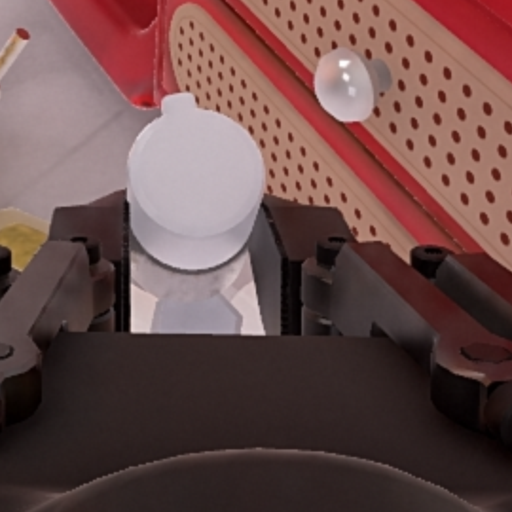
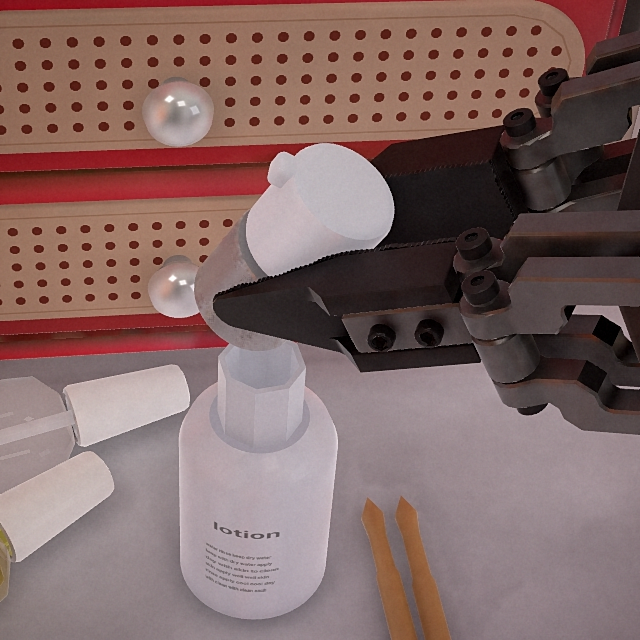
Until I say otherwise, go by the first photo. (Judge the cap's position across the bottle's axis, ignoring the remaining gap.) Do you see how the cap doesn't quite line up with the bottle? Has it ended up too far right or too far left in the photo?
It's ended up too far left.
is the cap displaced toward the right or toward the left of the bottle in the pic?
toward the left
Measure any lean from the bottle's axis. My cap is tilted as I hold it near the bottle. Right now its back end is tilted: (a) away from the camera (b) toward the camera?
b
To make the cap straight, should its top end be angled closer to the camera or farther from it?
It should be angled farther from the camera.
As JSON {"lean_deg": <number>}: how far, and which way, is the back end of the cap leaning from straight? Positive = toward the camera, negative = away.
{"lean_deg": 28}
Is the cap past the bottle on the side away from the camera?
Yes
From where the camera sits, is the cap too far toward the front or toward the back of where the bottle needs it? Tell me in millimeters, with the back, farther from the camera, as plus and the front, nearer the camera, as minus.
+3 mm
